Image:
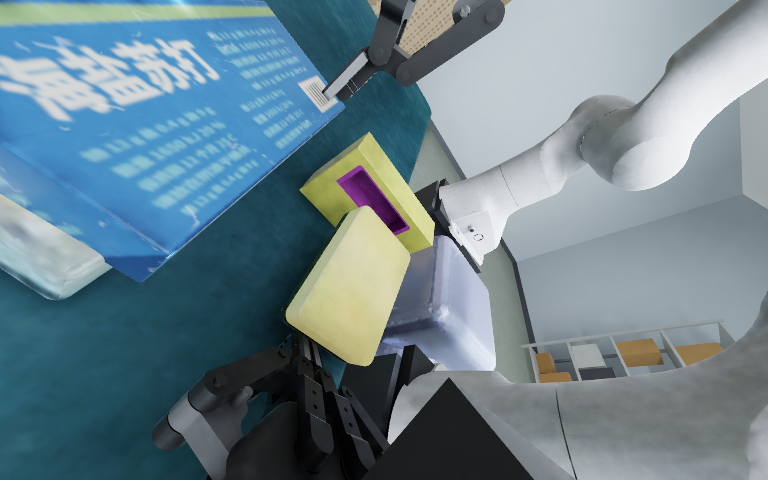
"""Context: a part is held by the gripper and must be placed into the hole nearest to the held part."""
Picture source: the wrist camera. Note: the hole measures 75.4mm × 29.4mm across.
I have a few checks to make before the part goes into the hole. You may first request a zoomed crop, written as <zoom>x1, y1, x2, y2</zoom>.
<zoom>290, 90, 590, 390</zoom>
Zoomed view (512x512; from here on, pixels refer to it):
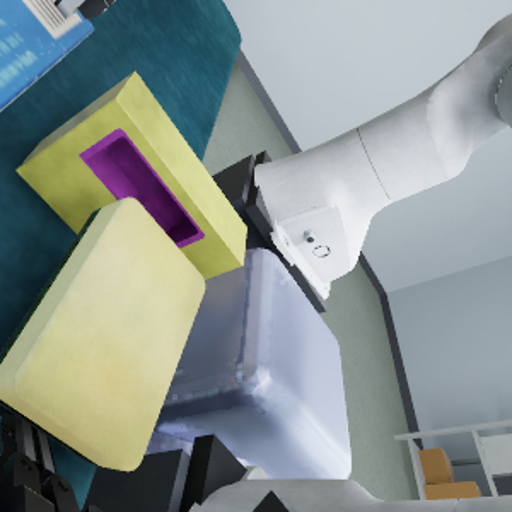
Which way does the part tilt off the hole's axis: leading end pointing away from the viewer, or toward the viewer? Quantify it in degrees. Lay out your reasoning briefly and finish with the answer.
If it were straight, the part would be seen about 42° from end-on
It's seen about 52° from end-on
Its back end leans 52 - 42 = 10° away from the viewer, so its leading end points toward the viewer
Answer: Toward, 10°
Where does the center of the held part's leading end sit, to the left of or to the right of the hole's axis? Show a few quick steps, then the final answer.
Leading end at (155, 244), hole at (144, 197)
Gap along the axis ≈ 29.4 mm
Pushed straight in, it lands at (165, 213)
Its miss has a component of 24.9 px to the right
Scale that way ≈ 1.66 px/mm
Offset = 24.9 / 1.66 = 15.0 mm
Answer: Right
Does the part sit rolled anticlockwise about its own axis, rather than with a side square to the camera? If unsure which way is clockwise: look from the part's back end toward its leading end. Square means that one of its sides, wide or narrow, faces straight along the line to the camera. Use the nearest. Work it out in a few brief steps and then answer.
Across its leading end, its midline runs from (117, 201) to (188, 281)
Square to the camera, that would run from (102, 217) to (208, 270)
So it's rolled about 33° clockwise
Answer: No
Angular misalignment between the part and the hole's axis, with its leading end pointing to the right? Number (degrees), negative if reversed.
6
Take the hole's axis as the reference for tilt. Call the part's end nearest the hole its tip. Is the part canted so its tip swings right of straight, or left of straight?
Right
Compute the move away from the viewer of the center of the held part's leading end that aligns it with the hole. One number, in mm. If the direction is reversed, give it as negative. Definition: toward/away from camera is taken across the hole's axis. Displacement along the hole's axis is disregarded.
-6.0
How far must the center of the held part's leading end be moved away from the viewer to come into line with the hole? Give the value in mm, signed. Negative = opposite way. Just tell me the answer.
-6.0
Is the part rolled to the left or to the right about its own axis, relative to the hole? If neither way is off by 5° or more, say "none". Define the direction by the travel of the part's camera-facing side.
none
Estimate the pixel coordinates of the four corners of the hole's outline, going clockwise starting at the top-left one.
(85, 159), (123, 135), (200, 232), (162, 249)
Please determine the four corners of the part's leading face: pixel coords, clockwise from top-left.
(101, 208), (135, 194), (206, 278), (171, 285)
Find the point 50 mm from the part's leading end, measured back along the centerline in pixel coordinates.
(119, 316)
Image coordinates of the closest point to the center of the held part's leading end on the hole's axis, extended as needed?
(132, 227)
